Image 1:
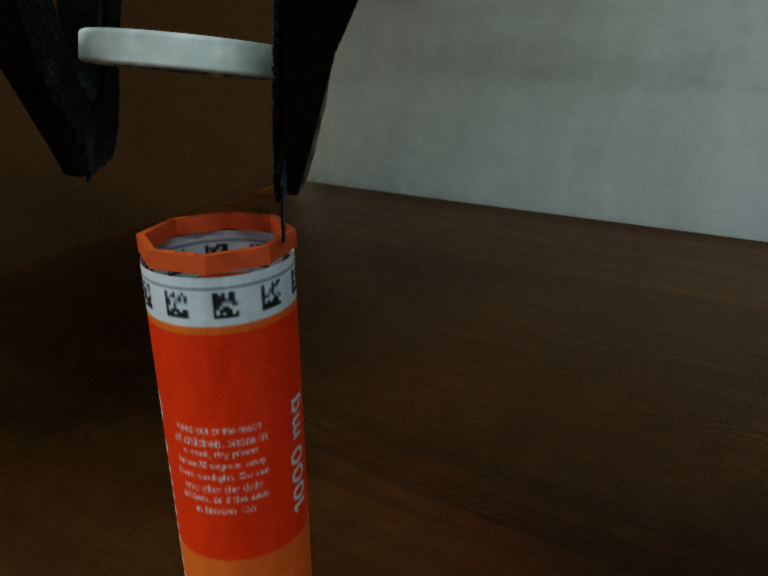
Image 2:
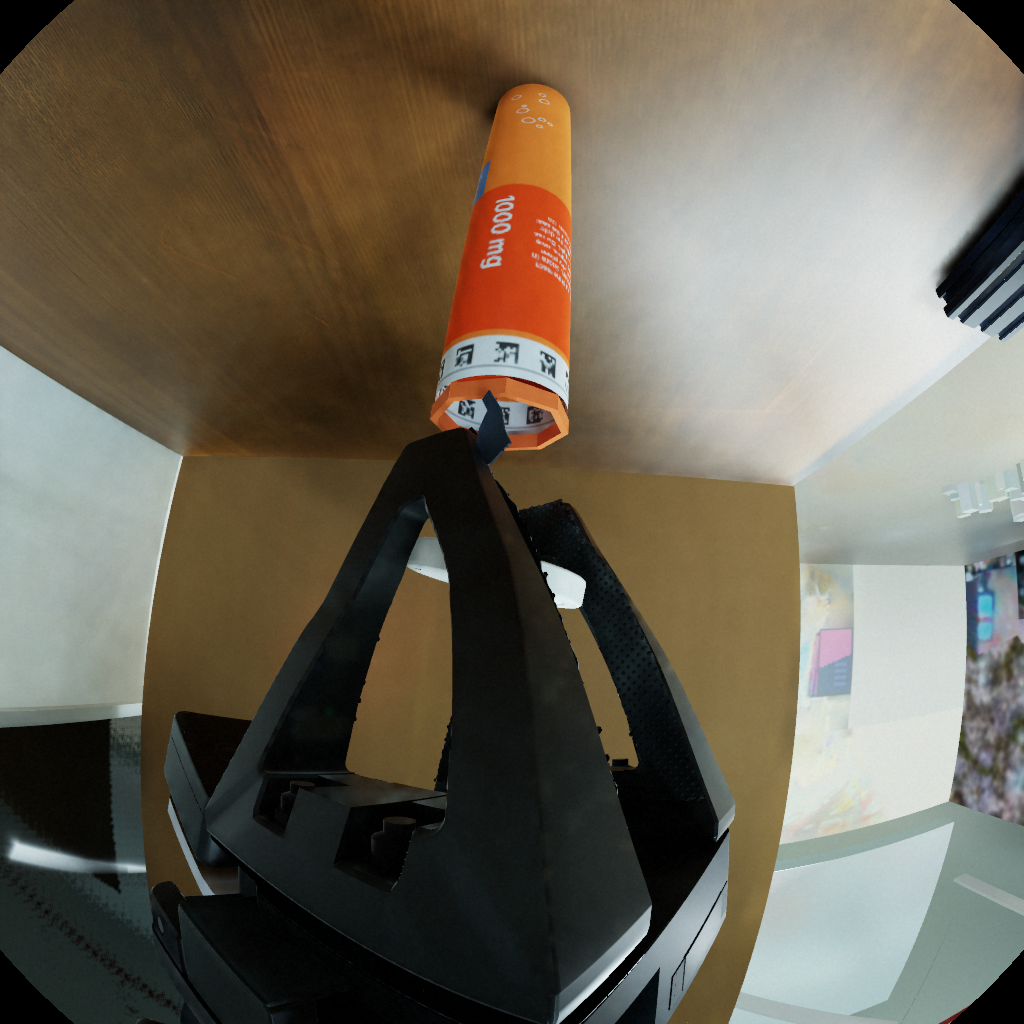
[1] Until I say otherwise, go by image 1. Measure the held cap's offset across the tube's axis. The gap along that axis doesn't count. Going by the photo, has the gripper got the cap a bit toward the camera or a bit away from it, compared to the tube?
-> A bit toward the camera, 1.2 mm.
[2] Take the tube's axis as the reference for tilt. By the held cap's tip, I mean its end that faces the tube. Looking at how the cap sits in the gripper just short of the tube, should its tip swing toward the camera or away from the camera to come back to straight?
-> Its tip should swing 5.3° away from the camera.
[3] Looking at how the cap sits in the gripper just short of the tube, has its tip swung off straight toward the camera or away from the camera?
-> Its tip has swung 5.3° toward the camera.
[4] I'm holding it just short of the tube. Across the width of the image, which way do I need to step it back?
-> To the right.
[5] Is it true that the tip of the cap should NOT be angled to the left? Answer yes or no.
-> yes
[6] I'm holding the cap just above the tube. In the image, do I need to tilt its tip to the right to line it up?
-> Yes
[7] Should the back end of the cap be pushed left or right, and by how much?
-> Left, 6.9°
